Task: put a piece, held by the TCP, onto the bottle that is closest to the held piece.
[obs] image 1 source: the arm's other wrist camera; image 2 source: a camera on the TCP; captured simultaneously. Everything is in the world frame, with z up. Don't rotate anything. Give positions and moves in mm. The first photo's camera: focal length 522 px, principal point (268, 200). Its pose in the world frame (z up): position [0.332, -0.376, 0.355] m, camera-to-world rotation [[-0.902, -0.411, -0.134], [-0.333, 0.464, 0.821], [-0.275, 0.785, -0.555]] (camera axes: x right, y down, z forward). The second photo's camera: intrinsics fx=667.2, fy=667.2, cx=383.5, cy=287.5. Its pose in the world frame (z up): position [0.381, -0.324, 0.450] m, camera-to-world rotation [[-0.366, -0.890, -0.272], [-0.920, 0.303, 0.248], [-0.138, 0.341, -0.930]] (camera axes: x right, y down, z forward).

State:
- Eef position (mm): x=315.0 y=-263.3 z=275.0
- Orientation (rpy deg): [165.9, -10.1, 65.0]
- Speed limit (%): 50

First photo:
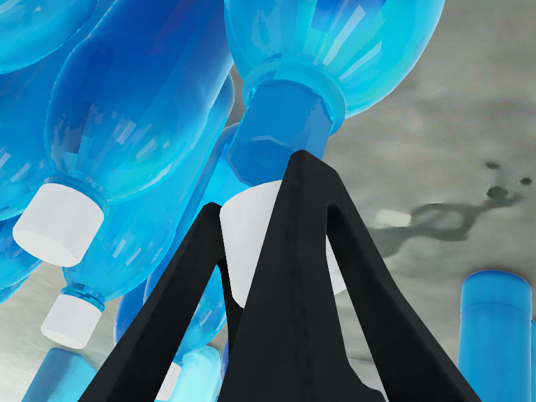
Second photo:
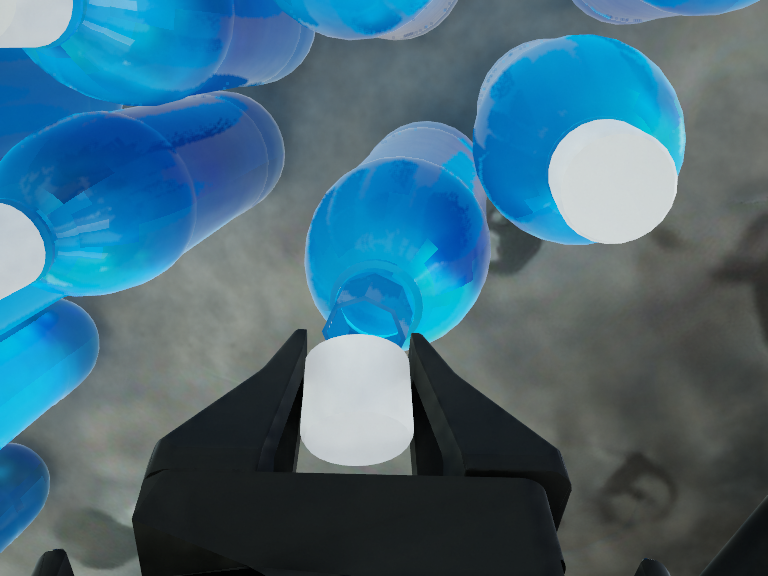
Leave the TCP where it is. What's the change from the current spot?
x=0.0 y=0.0 z=0.0

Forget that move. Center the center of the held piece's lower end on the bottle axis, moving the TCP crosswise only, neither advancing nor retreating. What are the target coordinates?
x=320.8 y=-266.3 z=275.0
